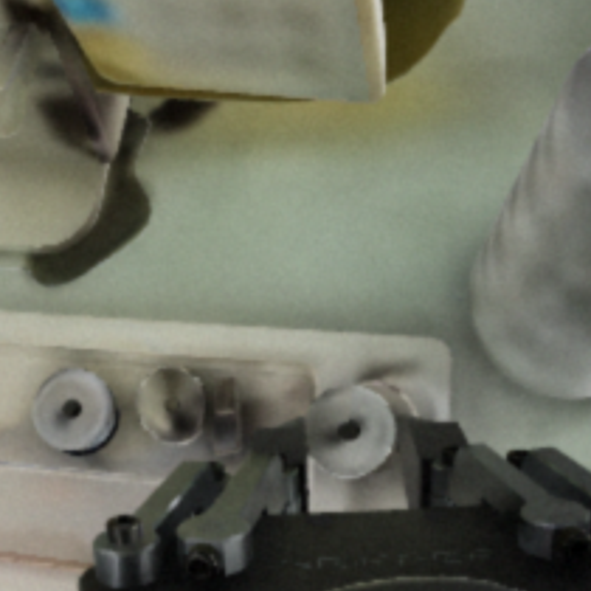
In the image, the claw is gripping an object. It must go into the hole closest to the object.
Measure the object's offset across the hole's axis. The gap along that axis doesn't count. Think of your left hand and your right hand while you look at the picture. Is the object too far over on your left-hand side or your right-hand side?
It's too far over on the left-hand side.
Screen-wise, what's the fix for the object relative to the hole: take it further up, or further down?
Take it further up on the screen.
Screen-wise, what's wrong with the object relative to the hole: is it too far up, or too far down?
It's too far down on the screen.
